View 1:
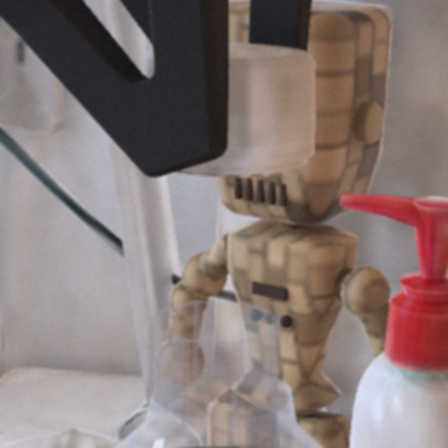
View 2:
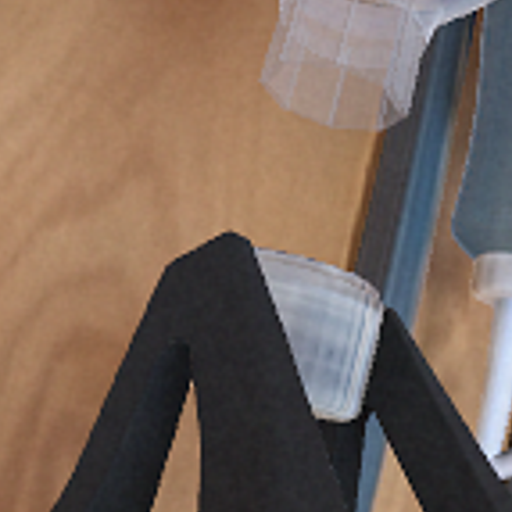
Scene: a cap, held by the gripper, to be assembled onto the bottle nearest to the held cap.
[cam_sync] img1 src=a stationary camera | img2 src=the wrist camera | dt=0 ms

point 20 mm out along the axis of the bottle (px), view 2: (301,216)
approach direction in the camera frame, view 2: [0.23, -0.90, 0.37]
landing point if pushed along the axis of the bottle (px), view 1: (224,319)
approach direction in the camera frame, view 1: [-0.06, 0.97, 0.25]
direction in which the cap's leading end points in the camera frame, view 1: [-0.04, 0.97, 0.23]
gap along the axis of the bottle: 28.5 mm
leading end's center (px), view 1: (228,162)
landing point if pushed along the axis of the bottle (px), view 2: (334,102)
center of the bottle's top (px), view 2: (332,97)
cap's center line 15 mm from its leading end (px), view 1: (229,75)
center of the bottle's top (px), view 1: (216,321)
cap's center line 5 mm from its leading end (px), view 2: (281,306)

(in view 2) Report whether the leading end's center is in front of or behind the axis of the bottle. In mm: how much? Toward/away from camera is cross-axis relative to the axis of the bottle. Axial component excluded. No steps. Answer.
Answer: behind, 1.6 mm
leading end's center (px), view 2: (289,273)

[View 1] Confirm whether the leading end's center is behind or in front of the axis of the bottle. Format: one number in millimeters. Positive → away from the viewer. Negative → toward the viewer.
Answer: +0.8

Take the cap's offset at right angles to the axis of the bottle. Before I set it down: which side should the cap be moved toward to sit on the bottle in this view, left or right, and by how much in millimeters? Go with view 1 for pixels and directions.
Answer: Left, 1.4 millimeters

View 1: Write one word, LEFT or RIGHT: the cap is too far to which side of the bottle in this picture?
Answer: RIGHT
